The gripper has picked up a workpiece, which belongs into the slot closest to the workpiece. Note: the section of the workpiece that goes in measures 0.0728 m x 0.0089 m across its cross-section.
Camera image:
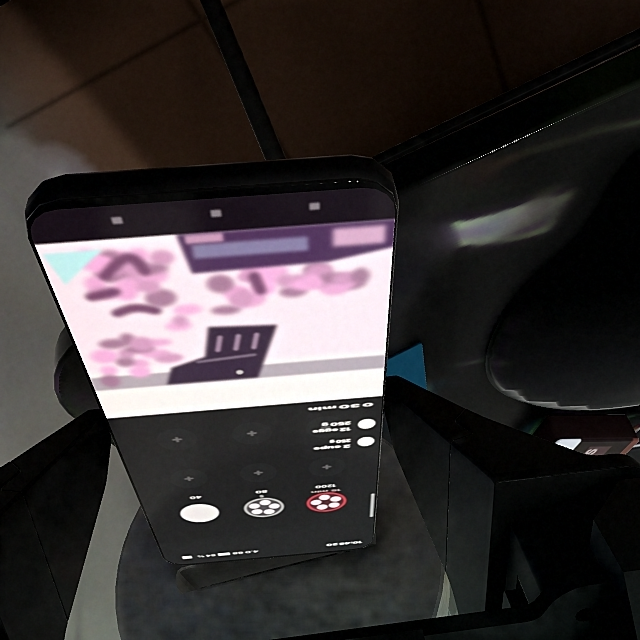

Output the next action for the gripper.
Swing the workpiece's rear end 10° to the left and 3° toward the bottom of the picture, pivoting on its leading end. Turn it 5° anticlockwise, as seen from its rear end. Then slide it straight in.
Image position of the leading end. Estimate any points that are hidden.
[269, 548]
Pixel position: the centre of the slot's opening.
[275, 556]
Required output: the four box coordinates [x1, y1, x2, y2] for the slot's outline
[176, 522, 374, 591]
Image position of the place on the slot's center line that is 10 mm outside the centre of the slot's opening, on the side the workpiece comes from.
[268, 545]
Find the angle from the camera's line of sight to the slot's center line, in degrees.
25°
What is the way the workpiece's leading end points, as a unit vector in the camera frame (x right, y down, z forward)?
[0.02, 0.66, 0.75]
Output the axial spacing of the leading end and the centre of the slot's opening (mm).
7.8 mm
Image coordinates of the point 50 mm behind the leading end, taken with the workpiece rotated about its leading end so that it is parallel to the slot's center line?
[229, 485]
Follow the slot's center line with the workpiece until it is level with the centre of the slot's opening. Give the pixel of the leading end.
[275, 556]
